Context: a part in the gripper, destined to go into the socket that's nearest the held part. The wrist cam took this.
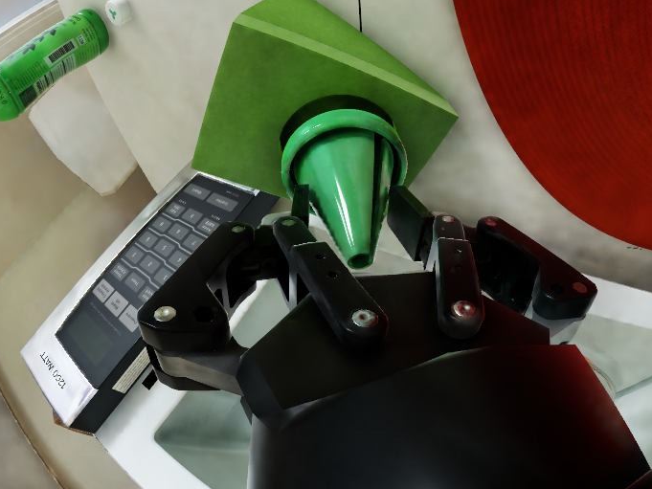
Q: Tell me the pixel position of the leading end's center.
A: [343, 164]
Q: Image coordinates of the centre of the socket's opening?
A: [339, 149]
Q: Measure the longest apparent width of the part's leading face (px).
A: 122
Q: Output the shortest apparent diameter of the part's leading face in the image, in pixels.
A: 99
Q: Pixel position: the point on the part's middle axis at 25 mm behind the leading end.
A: [348, 192]
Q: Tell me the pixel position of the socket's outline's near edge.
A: [330, 95]
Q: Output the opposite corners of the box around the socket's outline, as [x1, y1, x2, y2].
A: [279, 94, 397, 194]
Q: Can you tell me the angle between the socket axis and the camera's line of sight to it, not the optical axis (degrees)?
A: 35
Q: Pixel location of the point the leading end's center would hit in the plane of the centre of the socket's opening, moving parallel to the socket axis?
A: [341, 153]
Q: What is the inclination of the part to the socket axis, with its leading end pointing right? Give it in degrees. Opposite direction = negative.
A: -1
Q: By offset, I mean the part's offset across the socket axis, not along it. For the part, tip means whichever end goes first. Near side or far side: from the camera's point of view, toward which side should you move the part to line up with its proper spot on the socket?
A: Near side
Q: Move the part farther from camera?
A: No
